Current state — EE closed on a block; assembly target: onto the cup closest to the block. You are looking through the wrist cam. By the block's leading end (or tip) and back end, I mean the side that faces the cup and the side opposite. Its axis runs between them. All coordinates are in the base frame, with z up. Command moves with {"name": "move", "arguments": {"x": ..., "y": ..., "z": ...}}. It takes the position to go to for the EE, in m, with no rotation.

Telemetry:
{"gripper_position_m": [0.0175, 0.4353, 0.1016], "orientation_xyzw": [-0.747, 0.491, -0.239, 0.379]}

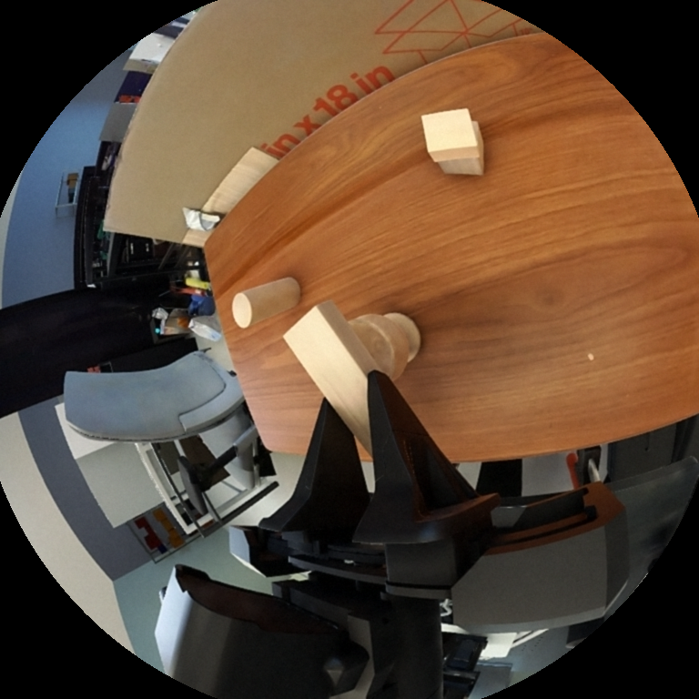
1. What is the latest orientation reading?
[-0.747, 0.491, -0.239, 0.379]

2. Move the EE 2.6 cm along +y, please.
{"name": "move", "arguments": {"x": 0.0175, "y": 0.4613, "z": 0.1016}}
